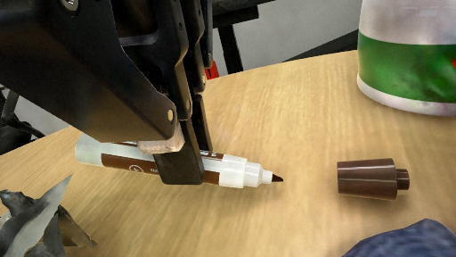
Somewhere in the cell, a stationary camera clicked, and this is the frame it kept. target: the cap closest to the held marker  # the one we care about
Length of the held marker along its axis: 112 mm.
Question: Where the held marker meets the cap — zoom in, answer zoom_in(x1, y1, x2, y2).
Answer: zoom_in(210, 90, 370, 250)
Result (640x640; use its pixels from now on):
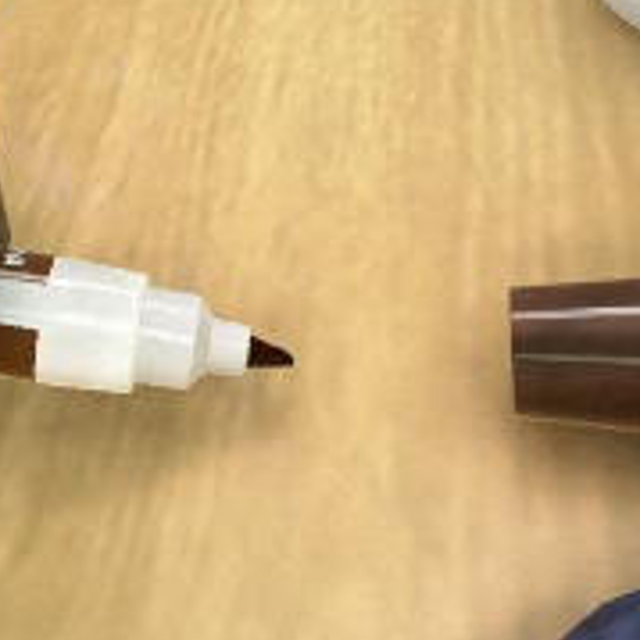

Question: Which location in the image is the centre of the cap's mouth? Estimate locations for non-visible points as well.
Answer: [511, 351]

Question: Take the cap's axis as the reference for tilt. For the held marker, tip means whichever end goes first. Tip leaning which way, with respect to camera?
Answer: Away from the camera.

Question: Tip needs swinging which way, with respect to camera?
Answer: Toward the camera.

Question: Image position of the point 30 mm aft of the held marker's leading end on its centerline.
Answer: [70, 323]

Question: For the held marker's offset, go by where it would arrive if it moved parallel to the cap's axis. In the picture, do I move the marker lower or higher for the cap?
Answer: Move it higher in the picture.

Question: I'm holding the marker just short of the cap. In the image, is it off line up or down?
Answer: down

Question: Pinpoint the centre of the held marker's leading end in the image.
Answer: [295, 360]

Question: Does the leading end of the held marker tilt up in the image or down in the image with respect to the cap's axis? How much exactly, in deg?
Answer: Down, 8 degrees

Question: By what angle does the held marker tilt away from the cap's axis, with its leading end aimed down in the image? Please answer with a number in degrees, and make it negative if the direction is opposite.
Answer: 8

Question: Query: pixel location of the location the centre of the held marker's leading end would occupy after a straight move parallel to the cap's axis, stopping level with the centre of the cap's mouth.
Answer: [512, 366]
